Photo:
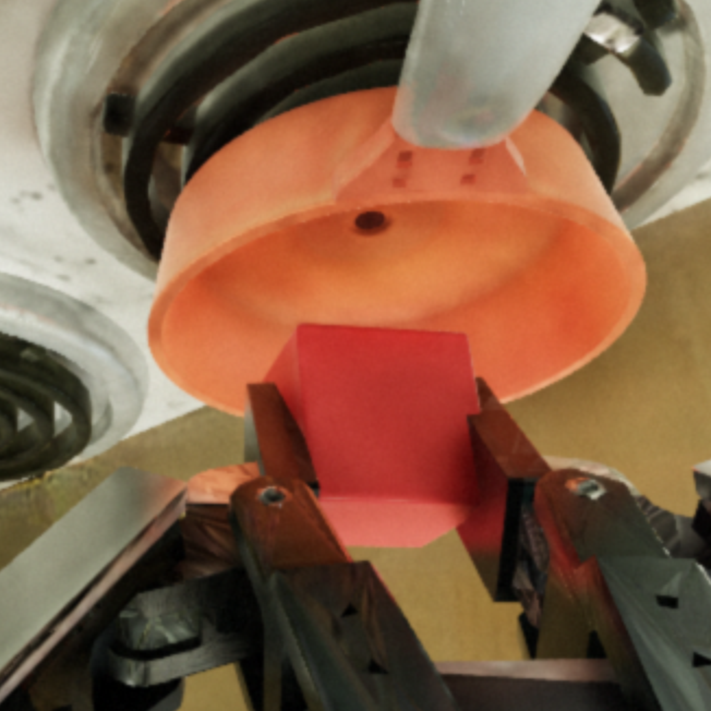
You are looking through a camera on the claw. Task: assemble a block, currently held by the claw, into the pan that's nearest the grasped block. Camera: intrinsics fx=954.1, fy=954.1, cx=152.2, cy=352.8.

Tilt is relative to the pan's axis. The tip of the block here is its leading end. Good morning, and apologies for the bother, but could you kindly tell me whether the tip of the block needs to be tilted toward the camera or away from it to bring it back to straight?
Away

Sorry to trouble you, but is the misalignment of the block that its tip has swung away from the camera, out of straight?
No

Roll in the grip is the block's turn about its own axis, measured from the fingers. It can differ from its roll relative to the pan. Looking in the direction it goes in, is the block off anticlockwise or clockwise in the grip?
clockwise

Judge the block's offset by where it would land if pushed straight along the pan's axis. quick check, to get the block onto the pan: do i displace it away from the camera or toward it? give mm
away from the camera, 7 mm

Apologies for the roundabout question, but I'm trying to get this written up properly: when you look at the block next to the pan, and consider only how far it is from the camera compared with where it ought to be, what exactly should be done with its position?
Move it farther from the camera

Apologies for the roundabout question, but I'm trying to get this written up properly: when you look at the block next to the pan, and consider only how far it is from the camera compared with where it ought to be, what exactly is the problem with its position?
It's too close to the camera

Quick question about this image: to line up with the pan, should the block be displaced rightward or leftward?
It should be displaced rightward.

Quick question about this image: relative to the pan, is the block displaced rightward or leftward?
It's displaced leftward.

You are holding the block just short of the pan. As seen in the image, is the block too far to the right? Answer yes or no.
No
